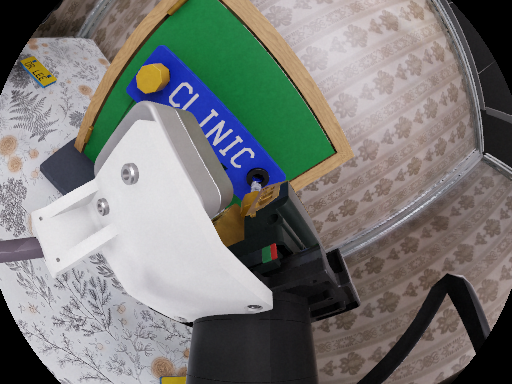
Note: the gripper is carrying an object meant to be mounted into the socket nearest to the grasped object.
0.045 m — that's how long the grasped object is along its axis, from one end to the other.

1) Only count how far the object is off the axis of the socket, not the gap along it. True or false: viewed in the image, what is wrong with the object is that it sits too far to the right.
False

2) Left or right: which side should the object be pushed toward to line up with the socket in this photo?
right

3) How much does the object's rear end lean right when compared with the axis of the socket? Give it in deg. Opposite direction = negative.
-0.3

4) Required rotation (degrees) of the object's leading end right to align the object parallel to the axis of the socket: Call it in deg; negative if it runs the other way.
-0.3

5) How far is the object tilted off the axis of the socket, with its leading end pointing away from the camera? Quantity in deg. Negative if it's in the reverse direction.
3.1

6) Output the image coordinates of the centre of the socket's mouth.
(257, 179)

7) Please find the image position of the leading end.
(255, 184)

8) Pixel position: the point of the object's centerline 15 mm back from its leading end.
(256, 193)

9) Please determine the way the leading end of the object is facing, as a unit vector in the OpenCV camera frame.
[-0.01, -0.57, 0.82]

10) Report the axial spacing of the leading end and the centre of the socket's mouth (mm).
9.8

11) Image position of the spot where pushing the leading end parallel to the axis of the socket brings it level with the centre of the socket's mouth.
(255, 179)
